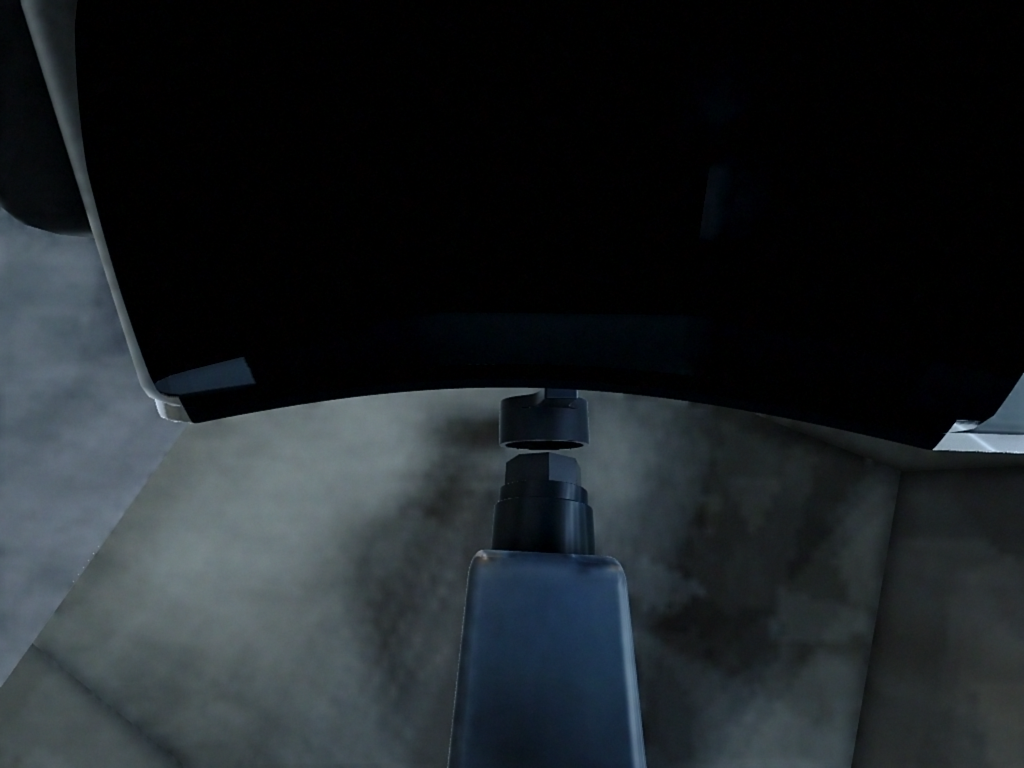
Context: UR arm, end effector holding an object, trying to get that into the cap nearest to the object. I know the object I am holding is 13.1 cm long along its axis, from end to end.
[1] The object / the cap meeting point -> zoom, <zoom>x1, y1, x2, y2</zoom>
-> <zoom>290, 308, 750, 768</zoom>
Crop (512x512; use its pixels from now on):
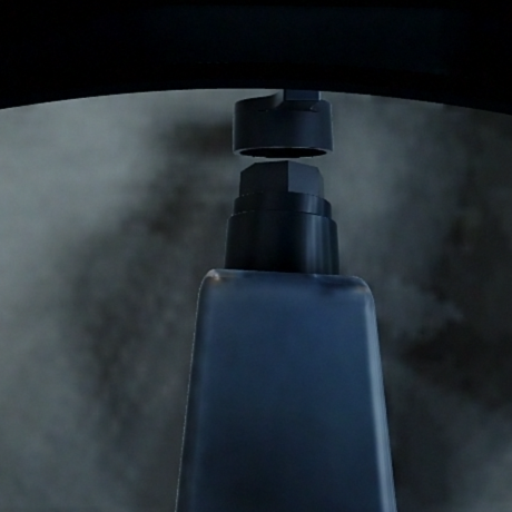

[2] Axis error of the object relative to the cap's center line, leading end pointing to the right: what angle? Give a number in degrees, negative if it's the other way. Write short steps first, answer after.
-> Leading end at (282, 175)
50 mm back along its center line: (280, 382)
If it were straight, that would be at (285, 368)
The difference has a component of 4.1 px to the left
At about 4.03 px/mm, that's 4.1 / 4.03 = 1.0 mm
Its rear end leans asin(1.0 / 50) = 1° that way, so its leading end points to the right
Answer: 1

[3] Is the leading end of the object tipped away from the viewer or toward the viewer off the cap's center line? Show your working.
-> If it were straight, the object would be seen about 86° from end-on
It's seen about 71° from end-on
Its rear end leans 86 - 71 = 15° toward the viewer, so its leading end points away from the viewer
Answer: Away
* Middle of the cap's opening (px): (282, 153)
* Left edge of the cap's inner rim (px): (239, 153)
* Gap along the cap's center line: 6.4 mm
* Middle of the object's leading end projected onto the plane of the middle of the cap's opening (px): (281, 153)
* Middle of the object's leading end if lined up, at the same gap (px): (283, 174)
